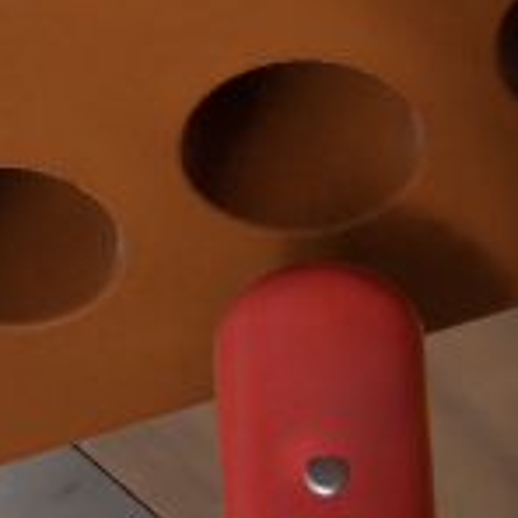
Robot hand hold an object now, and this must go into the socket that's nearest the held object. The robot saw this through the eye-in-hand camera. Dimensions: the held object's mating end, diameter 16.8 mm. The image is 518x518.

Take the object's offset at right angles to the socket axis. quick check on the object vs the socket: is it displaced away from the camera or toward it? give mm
away from the camera, 4.6 mm
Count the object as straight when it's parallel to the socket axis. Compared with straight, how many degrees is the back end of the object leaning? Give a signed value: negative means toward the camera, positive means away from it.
+19°
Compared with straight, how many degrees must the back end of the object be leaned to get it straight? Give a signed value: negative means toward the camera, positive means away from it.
-19°
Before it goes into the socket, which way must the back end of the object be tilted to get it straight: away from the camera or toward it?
The back end must be tilted 19° toward the camera.
